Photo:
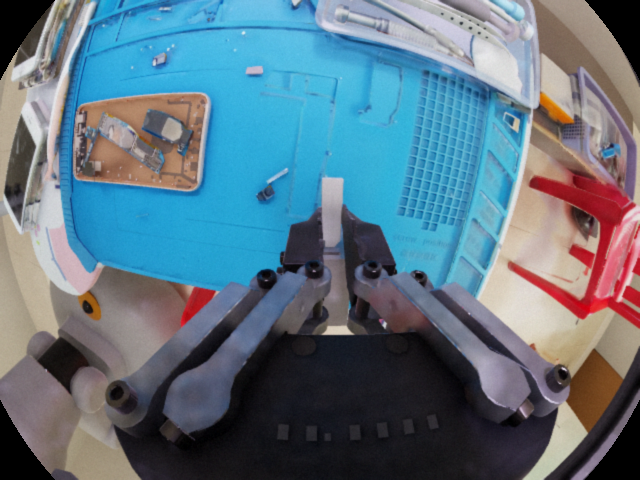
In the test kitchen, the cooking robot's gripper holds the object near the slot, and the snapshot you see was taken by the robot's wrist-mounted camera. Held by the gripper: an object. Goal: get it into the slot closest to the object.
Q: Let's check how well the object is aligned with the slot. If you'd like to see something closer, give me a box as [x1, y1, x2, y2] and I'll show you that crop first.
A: [280, 160, 380, 260]
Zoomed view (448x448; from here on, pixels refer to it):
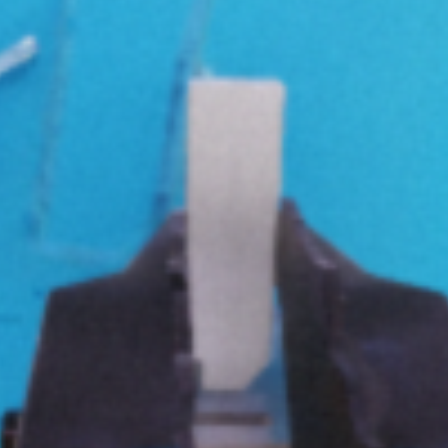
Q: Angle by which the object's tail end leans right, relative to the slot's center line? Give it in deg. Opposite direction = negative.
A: 0
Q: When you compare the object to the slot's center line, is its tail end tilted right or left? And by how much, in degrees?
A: 0°
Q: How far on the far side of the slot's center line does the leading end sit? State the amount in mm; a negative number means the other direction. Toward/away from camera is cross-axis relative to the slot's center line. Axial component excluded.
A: 6.7
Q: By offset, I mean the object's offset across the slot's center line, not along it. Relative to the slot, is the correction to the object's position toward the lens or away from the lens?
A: Toward the lens
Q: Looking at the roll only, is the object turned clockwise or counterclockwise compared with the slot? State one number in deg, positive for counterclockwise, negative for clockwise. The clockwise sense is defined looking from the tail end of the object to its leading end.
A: -1
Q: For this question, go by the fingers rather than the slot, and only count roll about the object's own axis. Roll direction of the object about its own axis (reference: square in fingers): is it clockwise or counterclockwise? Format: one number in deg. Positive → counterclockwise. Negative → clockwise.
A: 1
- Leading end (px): (225, 387)
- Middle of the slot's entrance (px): (223, 419)
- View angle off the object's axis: 68°
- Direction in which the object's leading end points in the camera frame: [-0.02, 0.93, 0.36]
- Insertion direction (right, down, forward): [-0.03, 0.94, 0.35]
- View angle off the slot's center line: 66°
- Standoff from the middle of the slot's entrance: 1.4 mm
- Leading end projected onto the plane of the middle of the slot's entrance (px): (225, 397)
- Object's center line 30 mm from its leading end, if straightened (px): (236, 147)
